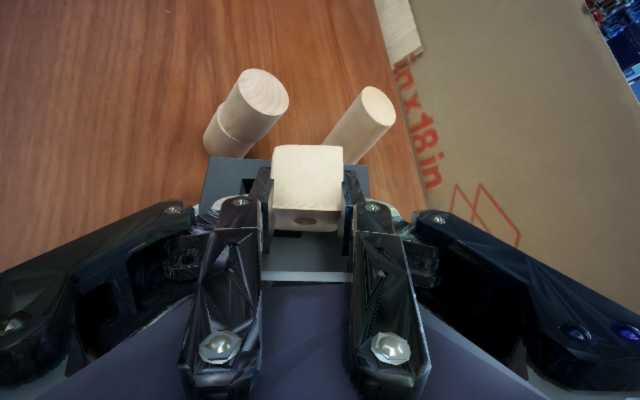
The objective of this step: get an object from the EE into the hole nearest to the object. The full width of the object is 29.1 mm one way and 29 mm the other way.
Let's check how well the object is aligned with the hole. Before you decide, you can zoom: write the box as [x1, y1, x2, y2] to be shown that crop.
[170, 90, 440, 360]
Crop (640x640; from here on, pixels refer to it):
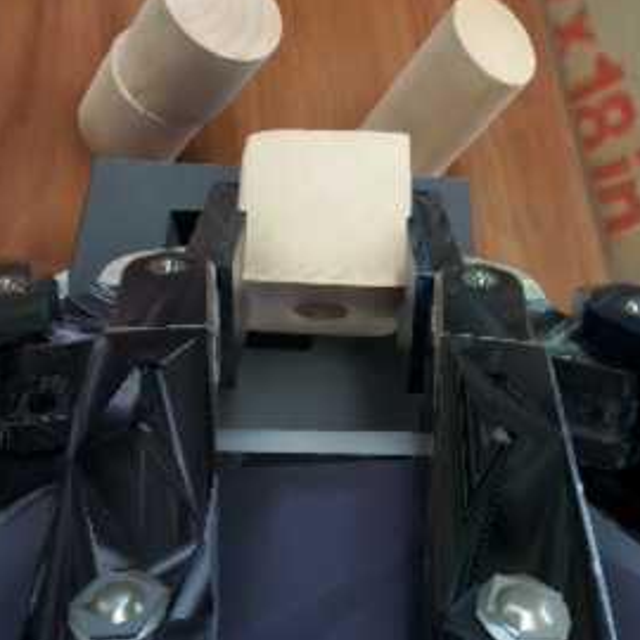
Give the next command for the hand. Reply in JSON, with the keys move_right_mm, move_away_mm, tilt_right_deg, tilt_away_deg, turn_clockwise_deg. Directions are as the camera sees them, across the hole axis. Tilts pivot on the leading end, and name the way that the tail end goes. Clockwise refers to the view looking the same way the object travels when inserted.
{"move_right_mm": -17.0, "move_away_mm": 0.2, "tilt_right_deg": 1, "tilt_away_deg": 7, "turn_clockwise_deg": 0}
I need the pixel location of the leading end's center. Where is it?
(322, 266)
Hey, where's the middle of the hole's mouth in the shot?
(238, 275)
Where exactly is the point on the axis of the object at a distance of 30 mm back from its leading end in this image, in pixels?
(325, 202)
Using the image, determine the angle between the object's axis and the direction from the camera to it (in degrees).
20.8°
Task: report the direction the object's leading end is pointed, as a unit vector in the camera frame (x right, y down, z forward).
[-0.06, 0.36, 0.93]
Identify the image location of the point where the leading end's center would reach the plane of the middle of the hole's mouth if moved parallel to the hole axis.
(321, 272)
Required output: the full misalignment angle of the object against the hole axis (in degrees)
7.1°
